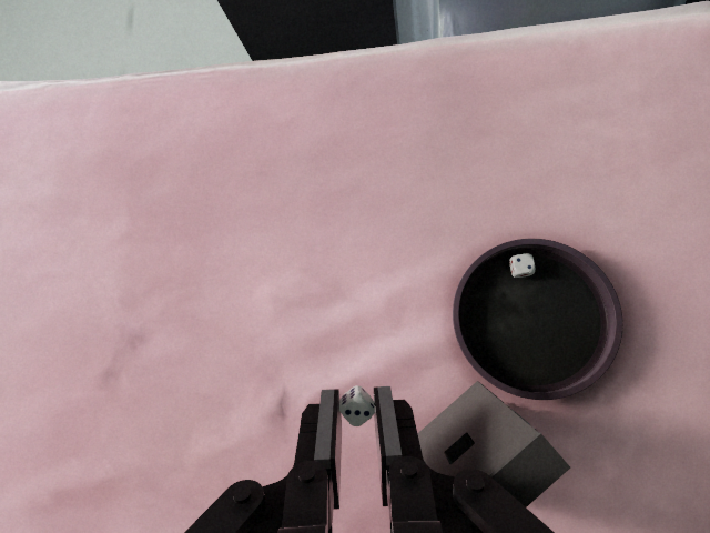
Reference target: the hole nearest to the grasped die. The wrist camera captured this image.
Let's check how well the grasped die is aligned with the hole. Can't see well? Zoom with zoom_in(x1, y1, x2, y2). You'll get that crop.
zoom_in(340, 303, 570, 533)
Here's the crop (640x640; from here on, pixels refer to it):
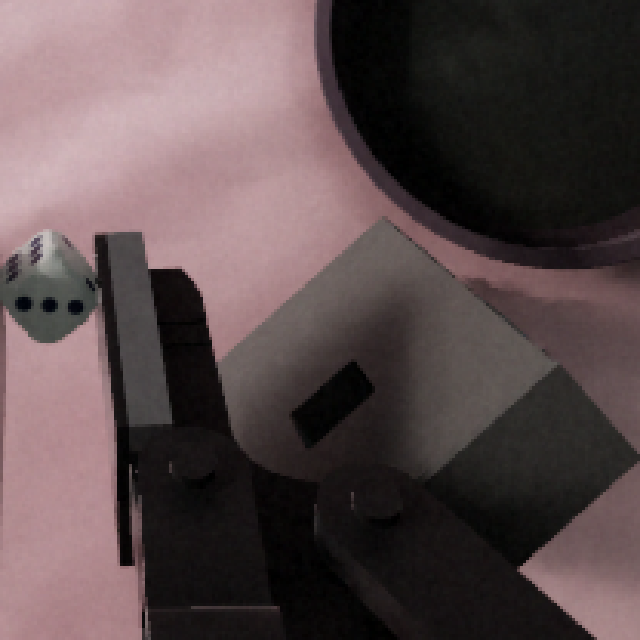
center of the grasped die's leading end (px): (73, 313)
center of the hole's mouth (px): (331, 403)
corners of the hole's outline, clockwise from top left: (288, 415), (353, 358), (376, 390), (307, 451)
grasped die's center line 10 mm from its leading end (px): (27, 262)
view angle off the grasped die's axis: 67 deg
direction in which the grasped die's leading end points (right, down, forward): [0.63, 0.76, 0.15]
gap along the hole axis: 32.1 mm
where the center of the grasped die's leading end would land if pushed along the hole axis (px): (222, 487)

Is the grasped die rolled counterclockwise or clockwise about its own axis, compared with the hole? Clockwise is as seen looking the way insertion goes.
clockwise

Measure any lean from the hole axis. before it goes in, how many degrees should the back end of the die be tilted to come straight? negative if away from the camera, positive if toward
-10°

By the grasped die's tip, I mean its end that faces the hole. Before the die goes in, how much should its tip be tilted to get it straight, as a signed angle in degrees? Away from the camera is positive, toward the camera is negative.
-10°

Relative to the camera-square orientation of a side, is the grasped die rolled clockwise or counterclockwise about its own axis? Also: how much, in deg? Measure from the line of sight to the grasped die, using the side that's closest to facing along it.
clockwise, 18 deg

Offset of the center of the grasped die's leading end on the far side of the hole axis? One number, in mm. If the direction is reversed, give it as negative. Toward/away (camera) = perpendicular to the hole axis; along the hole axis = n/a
5.3
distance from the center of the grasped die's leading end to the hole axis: 19.7 mm
